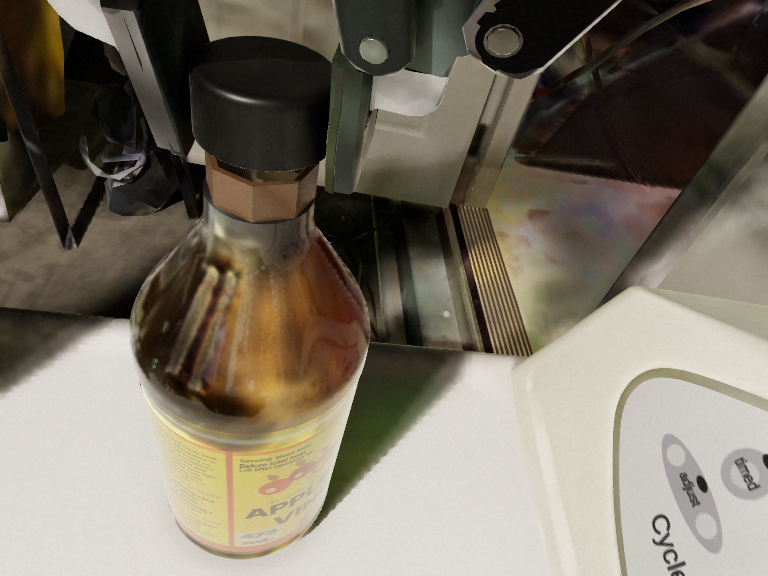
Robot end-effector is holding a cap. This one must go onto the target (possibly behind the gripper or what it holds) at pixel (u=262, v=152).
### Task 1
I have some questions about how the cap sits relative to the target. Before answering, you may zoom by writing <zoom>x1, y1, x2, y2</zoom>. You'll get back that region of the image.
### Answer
<zoom>140, 30, 390, 280</zoom>
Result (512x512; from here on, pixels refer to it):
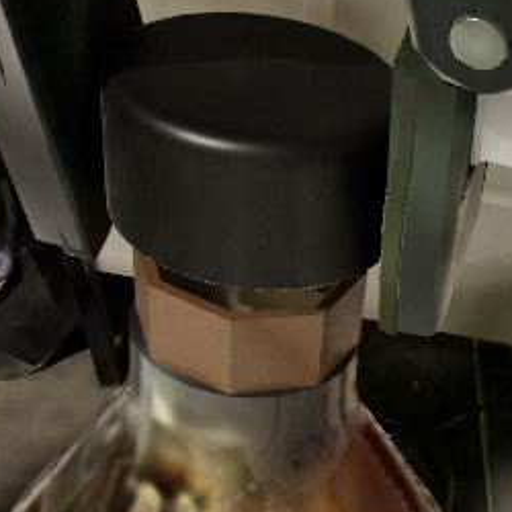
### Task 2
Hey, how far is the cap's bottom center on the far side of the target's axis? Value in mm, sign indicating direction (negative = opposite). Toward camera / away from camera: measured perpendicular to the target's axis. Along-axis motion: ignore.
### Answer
3
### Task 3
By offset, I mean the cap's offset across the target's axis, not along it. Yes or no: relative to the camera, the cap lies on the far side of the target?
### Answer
Yes
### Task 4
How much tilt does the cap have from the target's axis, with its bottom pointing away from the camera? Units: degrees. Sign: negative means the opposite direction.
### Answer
-1
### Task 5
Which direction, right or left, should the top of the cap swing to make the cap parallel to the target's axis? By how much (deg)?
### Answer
right, 1°
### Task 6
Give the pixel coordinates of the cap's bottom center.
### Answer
(257, 210)
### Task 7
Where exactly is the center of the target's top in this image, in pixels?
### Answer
(251, 251)
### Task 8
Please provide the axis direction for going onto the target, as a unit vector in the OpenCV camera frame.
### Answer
[-0.19, 0.67, 0.71]
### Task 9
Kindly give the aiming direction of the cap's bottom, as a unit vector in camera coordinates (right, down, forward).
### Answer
[-0.18, 0.69, 0.70]
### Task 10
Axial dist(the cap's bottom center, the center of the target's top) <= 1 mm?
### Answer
no
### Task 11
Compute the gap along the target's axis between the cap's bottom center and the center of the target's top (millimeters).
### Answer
4 mm
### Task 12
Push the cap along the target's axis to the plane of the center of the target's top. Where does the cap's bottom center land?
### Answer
(256, 238)
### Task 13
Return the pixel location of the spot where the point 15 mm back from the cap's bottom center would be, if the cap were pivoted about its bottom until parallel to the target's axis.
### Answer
(262, 76)
